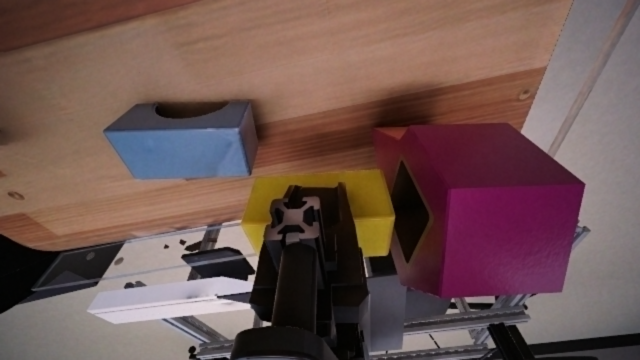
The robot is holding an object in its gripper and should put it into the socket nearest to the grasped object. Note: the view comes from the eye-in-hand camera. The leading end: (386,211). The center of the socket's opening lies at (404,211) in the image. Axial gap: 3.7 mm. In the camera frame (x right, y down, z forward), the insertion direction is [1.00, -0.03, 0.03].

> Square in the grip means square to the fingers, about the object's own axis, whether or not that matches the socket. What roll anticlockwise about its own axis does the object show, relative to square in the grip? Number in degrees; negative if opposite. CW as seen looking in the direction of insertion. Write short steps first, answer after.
Across its leading end, its midline runs from (380,189) to (392,239)
Square in the fingers, that would run from (380,190) to (392,238)
So it's rolled about 2° clockwise
Final answer: -2

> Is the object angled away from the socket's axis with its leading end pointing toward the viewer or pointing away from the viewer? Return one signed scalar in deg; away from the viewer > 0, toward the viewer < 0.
-6

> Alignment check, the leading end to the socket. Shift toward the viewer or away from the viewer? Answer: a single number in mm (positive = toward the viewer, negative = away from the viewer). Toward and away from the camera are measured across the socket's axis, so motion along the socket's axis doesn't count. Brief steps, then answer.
Leading end at (386,211), socket at (404,211)
Gap along the axis ≈ 3.7 mm
Pushed straight in, it lands at (394,211)
Its miss has a component of 10.2 px away from the viewer
Scale that way ≈ 0.83 px/mm
Offset = 10.2 / 0.83 = 12.3 mm
Final answer: 12.3

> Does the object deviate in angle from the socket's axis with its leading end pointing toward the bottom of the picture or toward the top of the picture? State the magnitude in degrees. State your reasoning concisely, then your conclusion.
Leading end at (386,211)
50 mm back along its center line: (277,217)
If it were straight, that would be at (275,216)
The difference has a component of 1.5 px toward the bottom of the picture
At about 2.21 px/mm, that's 1.5 / 2.21 = 0.7 mm
Its back end leans asin(0.7 / 50) = 1° that way, so its leading end points toward the top of the picture
Final answer: up, 1 degree

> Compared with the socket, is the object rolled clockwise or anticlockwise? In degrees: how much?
0 degrees

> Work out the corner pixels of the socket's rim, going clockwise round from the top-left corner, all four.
(401,158), (430,217), (407,265), (387,207)

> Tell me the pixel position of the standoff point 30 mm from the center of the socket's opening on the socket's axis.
(330,214)

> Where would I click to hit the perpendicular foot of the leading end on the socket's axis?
(395,211)
